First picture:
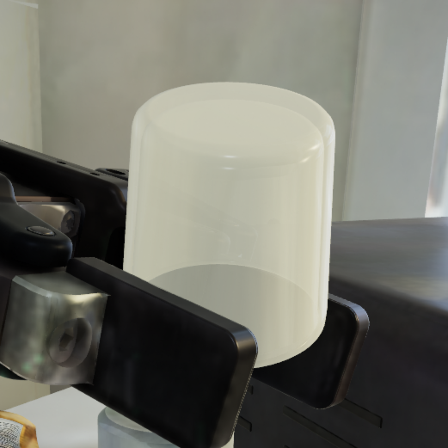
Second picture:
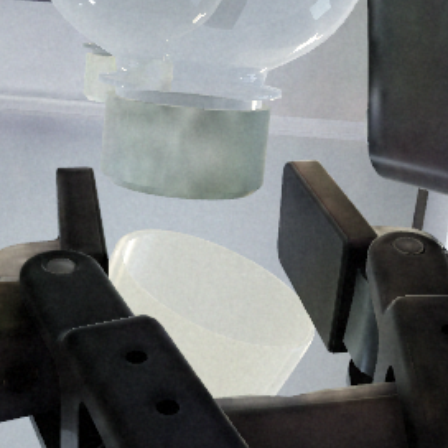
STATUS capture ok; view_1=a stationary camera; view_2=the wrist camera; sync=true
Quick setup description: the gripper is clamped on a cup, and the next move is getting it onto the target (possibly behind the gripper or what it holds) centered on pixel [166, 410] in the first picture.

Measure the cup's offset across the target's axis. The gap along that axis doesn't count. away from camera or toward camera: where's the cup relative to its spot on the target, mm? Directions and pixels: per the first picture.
away from camera, 4 mm
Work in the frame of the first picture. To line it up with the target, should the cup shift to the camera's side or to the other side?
the camera's side
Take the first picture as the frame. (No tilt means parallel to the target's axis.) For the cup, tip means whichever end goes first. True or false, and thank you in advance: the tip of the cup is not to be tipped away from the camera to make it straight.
True
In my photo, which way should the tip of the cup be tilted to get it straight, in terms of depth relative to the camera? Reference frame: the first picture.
Toward the camera
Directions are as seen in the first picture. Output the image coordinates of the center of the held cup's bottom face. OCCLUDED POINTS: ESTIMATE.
(223, 311)
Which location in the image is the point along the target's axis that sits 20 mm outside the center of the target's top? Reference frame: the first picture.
(168, 310)
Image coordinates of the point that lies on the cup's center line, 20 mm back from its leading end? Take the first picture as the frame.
(228, 215)
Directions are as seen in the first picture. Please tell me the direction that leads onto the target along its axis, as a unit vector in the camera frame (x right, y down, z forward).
[-0.03, 0.93, 0.37]
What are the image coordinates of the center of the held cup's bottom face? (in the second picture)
(217, 284)
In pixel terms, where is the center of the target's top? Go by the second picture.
(181, 183)
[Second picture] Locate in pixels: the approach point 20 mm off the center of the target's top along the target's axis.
(169, 298)
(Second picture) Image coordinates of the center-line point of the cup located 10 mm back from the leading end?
(195, 329)
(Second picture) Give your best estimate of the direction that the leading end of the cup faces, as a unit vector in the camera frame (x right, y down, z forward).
[0.35, -0.90, -0.26]
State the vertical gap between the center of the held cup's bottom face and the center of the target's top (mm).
19 mm
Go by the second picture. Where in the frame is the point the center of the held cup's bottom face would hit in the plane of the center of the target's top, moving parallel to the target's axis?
(229, 180)
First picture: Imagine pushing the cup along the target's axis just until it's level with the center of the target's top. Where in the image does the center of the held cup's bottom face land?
(219, 405)
